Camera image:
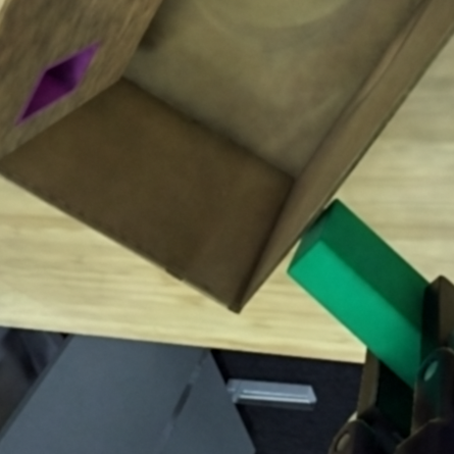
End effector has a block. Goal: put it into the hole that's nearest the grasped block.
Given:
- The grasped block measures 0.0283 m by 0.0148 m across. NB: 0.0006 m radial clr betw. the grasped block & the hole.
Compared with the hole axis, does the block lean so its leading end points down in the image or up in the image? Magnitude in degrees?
11 deg up

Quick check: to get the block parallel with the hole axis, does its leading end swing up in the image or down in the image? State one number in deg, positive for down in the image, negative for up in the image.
11

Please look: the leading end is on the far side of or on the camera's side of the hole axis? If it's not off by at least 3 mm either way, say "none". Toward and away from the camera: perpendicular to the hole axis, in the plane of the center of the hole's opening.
far side

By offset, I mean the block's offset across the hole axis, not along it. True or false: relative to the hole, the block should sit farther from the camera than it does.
False

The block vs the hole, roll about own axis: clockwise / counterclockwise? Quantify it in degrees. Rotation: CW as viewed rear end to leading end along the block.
2 deg counterclockwise
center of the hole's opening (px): (60, 80)
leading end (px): (312, 232)
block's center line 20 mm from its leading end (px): (362, 278)
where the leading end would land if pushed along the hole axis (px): (64, 83)
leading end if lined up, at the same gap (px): (314, 233)
